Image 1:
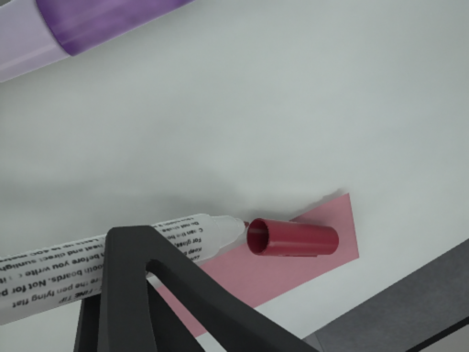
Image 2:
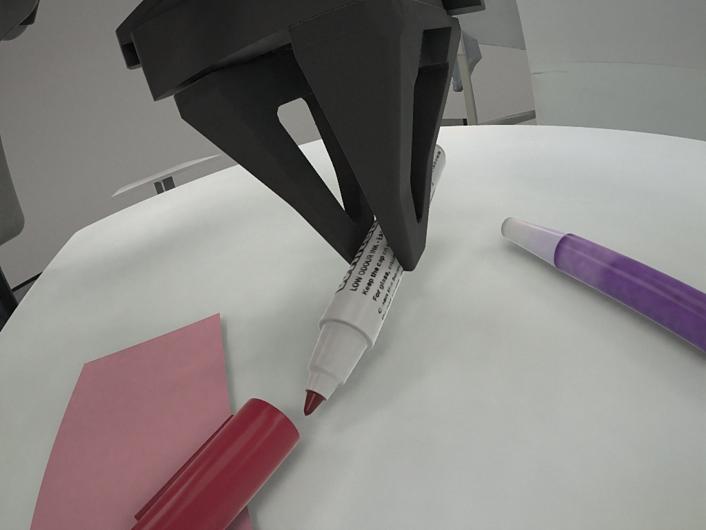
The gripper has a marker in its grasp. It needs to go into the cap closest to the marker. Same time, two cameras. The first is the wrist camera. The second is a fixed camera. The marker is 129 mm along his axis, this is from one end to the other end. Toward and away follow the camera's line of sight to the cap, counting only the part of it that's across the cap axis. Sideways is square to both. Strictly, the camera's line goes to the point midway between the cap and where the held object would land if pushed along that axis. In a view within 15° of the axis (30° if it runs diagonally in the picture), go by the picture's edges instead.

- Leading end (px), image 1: [249, 223]
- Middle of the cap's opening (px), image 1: [257, 236]
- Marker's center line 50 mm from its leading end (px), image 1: [151, 250]
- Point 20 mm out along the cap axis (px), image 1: [218, 234]
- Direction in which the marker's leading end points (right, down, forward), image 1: [0.67, -0.10, 0.74]
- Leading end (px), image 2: [305, 416]
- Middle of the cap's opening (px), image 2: [273, 420]
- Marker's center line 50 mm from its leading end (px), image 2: [376, 272]
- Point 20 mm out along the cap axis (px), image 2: [317, 368]
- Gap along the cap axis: 6.1 mm
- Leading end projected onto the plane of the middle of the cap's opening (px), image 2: [291, 433]
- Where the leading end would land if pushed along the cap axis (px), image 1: [260, 224]

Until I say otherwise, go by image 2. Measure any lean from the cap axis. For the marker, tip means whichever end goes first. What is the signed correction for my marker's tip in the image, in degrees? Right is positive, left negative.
-11°

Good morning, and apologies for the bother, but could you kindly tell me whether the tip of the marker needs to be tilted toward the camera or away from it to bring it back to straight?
Toward

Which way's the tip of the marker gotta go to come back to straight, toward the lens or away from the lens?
Toward

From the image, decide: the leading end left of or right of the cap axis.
Right

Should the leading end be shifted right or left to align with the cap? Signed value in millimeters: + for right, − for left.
-5.3

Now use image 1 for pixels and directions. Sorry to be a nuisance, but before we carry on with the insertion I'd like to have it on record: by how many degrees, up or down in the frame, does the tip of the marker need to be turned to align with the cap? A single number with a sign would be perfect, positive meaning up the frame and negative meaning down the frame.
-13°

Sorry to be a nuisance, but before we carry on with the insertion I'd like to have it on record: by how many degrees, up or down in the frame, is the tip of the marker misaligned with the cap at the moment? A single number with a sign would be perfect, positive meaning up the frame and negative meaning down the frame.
+13°

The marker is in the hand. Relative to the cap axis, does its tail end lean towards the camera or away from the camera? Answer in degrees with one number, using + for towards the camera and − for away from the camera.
11

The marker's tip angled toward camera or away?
away
